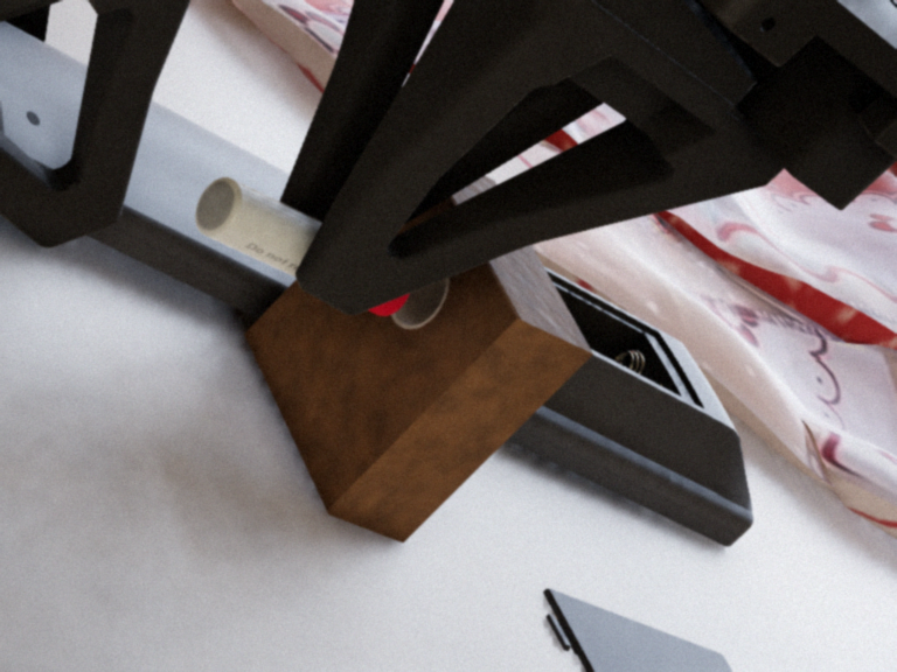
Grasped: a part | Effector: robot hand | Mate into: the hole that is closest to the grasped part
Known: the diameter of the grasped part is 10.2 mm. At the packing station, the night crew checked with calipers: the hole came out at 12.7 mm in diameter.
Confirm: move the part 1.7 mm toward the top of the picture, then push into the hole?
Yes. It's already straight, so go ahead.
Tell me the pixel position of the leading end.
x=396, y=290
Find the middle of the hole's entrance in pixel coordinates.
x=418, y=290
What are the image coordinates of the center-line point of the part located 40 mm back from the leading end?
x=233, y=214
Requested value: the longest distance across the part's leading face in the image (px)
58 px
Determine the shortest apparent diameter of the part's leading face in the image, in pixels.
39 px
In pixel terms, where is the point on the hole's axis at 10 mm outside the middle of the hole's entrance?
x=379, y=272
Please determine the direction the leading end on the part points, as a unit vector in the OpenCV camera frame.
[0.65, 0.30, 0.69]
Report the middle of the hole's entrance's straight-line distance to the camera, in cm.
54.9 cm
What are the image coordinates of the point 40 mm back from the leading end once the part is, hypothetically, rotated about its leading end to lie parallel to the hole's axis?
x=231, y=215
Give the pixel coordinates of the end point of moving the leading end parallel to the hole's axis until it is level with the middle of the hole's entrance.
x=414, y=299
